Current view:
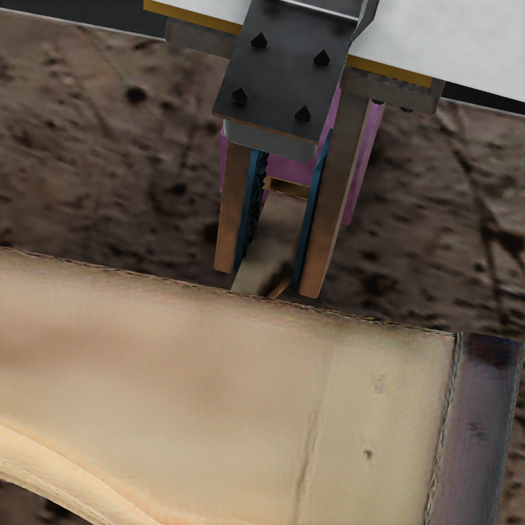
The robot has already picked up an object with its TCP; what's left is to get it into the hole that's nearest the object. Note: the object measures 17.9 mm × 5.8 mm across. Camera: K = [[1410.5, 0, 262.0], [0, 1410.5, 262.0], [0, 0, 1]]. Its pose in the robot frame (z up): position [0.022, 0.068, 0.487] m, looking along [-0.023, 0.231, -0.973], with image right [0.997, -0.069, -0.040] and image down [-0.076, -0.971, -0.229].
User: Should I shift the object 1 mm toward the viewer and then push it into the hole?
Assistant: Not yet. Tilt the object's rear end 3° to the right and 17° away from the viewer, pivoting on its leading end. Then make that move, and slide it straight in.

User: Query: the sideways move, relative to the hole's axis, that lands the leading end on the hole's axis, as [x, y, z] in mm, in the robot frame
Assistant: [0.0, 0.2, 0.7]

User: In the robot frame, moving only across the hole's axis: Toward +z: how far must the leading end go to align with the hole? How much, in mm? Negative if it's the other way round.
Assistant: 1

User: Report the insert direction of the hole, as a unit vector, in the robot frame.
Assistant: [0.33, 0.91, -0.24]

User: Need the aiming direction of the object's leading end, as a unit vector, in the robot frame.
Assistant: [0.30, 0.80, -0.52]

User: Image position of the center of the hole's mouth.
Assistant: (298, 190)

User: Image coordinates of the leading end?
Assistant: (294, 204)

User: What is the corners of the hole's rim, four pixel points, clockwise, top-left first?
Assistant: (270, 177), (327, 192), (326, 203), (269, 188)

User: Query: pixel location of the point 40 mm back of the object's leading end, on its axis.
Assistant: (261, 287)

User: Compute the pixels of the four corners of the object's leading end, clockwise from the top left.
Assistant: (269, 190), (321, 206), (318, 218), (267, 202)

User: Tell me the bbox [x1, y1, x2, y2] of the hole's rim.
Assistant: [269, 177, 327, 203]

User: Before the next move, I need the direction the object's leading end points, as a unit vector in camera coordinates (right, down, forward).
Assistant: [0.27, -0.68, 0.68]

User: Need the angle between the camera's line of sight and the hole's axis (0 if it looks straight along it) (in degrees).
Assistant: 61°

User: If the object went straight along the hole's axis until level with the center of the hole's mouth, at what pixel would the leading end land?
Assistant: (298, 191)
